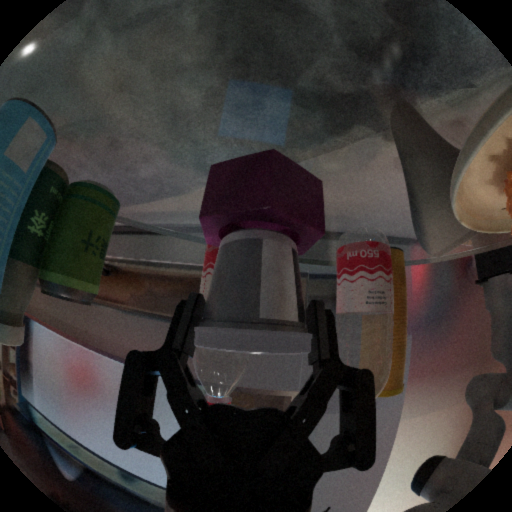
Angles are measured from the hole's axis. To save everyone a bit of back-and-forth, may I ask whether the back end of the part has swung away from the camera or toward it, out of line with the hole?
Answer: Toward
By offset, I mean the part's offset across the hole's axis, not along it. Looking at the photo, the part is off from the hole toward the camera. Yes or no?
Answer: Yes
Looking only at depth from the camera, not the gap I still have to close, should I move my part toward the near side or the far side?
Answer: Toward the far side.
